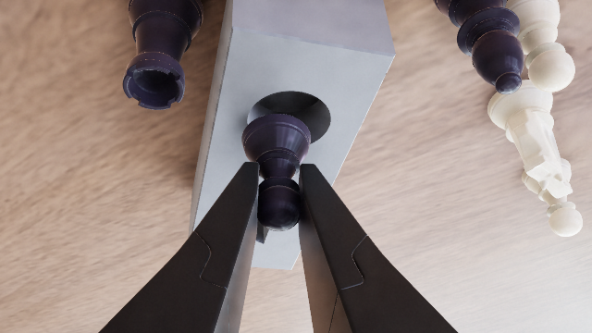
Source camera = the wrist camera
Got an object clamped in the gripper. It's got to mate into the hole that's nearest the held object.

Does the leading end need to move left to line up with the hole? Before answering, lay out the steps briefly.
Leading end at [276, 139], hole at [289, 121]
Gap along the axis ≈ 3.7 mm
Pushed straight in, it lands at [276, 129]
Its miss has a component of 13.6 px left
Scale that way ≈ 3.43 px/mm
Offset = 13.6 / 3.43 = 4.0 mm
Final answer: No

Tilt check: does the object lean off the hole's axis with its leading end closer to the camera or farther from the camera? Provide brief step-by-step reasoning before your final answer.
If it were straight, the object would be seen about 48° from end-on
It's seen about 44° from end-on
Its back end leans 48 - 44 = 4° closer to the camera, so its leading end points farther from the camera
Final answer: Farther

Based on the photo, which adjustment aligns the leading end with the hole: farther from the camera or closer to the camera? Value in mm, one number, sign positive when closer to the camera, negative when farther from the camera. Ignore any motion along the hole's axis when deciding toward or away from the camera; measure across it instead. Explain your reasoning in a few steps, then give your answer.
Leading end at [276, 139], hole at [289, 121]
Gap along the axis ≈ 3.7 mm
Pushed straight in, it lands at [276, 129]
Its miss has a component of 7.8 px farther from the camera
Scale that way ≈ 2.35 px/mm
Offset = 7.8 / 2.35 = 3.3 mm
Final answer: +3.3

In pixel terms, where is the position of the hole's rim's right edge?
[330, 119]

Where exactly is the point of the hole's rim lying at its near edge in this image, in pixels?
[288, 90]

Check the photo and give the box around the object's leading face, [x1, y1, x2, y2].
[241, 113, 310, 162]

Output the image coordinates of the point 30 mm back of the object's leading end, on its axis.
[279, 221]

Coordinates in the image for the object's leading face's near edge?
[274, 113]

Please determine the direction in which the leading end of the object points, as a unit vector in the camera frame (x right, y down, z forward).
[-0.05, -0.73, 0.68]

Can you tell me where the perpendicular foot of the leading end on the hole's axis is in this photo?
[289, 130]

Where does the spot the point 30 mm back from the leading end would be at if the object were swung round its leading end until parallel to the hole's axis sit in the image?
[278, 226]

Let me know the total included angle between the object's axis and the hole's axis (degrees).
4°
